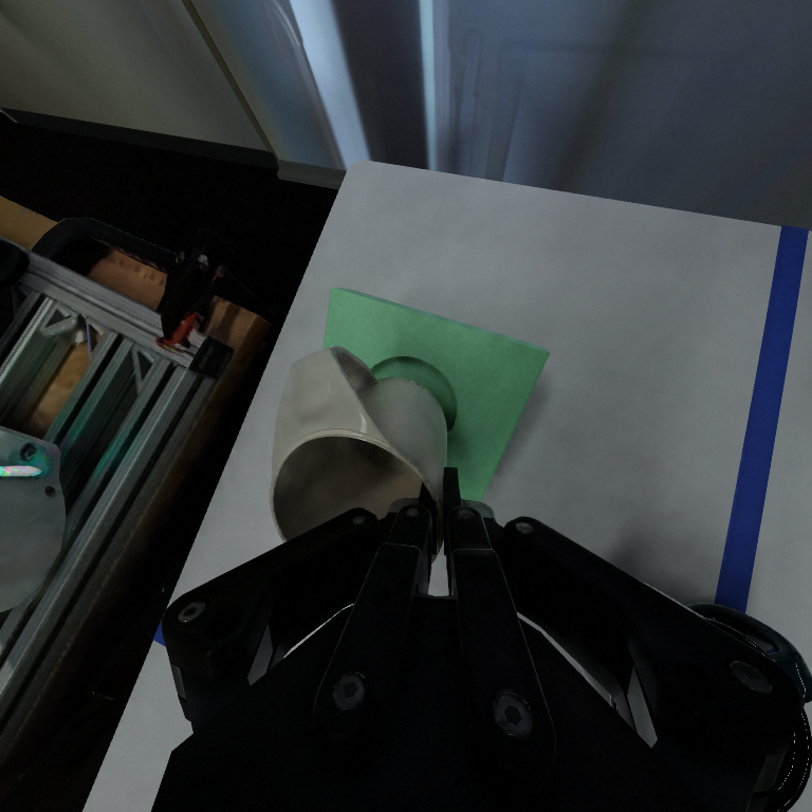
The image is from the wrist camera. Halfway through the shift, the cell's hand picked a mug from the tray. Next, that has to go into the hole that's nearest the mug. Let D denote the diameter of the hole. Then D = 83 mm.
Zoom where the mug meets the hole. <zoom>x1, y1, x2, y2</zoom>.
<zoom>310, 310, 540, 540</zoom>
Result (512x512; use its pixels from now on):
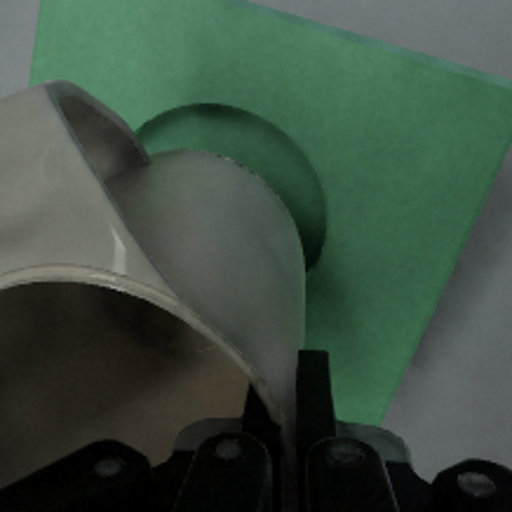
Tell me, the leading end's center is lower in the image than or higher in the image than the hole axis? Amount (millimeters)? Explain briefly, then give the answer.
Leading end at (189, 256), hole at (212, 216)
Gap along the axis ≈ 21.3 mm
Pushed straight in, it lands at (206, 234)
Its miss has a component of 18.5 px down in the image
Scale that way ≈ 2.52 px/mm
Offset = 18.5 / 2.52 = 7.3 mm
Final answer: Lower, 7.3 mm
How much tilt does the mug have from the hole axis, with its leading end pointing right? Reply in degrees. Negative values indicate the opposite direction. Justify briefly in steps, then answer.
Leading end at (189, 256)
50 mm back along its center line: (154, 329)
If it were straight, that would be at (135, 329)
The difference has a component of 18.4 px right
At about 3.51 px/mm, that's 18.4 / 3.51 = 5.2 mm
Its back end leans asin(5.2 / 50) = 6° that way, so its leading end points left
Final answer: -6
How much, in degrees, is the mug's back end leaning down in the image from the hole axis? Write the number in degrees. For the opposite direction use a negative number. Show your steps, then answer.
Leading end at (189, 256)
50 mm back along its center line: (154, 329)
If it were straight, that would be at (135, 329)
The difference has a component of 2.0 px up in the image
At about 3.25 px/mm, that's 2.0 / 3.25 = 0.6 mm
Its back end leans asin(0.6 / 50) = 1° that way, so its leading end points down in the image
Final answer: -1
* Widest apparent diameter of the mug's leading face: 222 px
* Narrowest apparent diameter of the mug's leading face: 200 px
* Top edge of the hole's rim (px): (212, 102)
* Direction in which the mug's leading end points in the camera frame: [0.15, -0.33, 0.93]
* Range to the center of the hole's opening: 23.6 cm
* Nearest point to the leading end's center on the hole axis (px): (196, 237)
